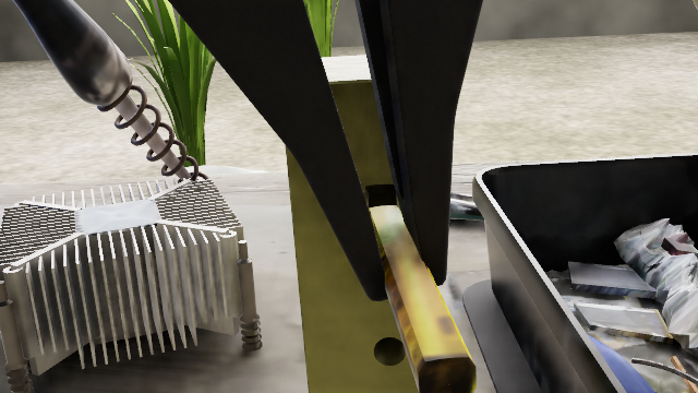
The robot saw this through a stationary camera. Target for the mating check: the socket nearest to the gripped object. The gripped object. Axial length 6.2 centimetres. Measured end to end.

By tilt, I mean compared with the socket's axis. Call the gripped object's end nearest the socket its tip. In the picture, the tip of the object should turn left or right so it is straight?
right

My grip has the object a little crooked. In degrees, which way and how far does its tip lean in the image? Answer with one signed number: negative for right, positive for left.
8°
